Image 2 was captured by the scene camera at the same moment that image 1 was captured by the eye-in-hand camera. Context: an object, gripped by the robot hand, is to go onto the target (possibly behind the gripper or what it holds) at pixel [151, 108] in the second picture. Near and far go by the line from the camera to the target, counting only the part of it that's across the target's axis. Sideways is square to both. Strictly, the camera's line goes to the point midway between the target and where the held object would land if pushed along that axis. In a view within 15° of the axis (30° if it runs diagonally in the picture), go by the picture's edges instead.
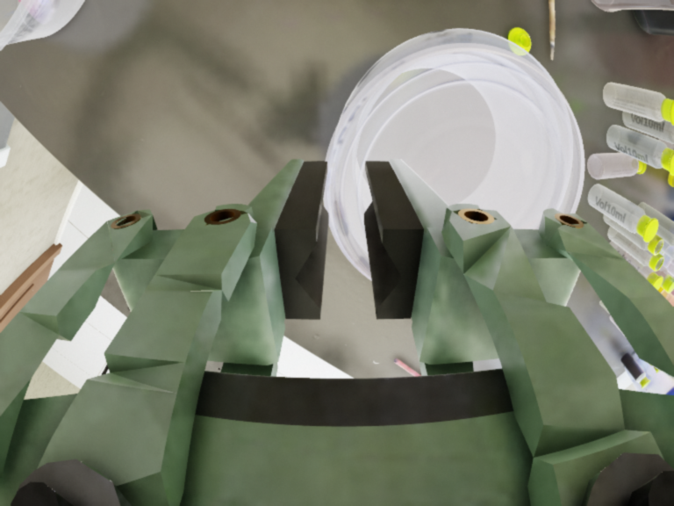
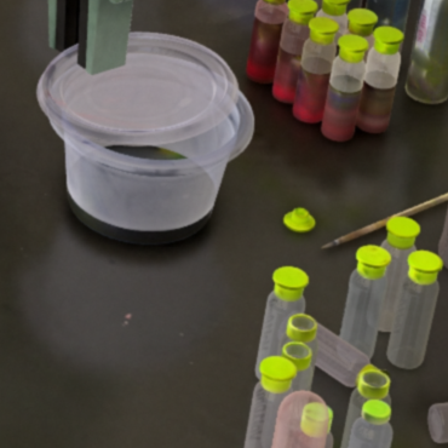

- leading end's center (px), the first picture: (467, 191)
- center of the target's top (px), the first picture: (473, 170)
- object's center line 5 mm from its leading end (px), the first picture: (472, 197)
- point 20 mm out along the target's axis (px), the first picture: (500, 188)
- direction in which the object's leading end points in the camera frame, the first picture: [0.00, -0.58, 0.82]
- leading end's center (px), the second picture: (138, 91)
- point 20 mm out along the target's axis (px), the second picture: (155, 75)
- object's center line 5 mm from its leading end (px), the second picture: (138, 83)
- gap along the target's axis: 8.4 mm
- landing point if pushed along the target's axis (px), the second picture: (136, 105)
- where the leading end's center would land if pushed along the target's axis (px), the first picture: (458, 183)
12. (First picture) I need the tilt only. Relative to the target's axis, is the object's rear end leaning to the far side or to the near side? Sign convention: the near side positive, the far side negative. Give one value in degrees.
1
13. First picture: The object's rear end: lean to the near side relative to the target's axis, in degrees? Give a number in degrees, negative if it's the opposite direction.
1
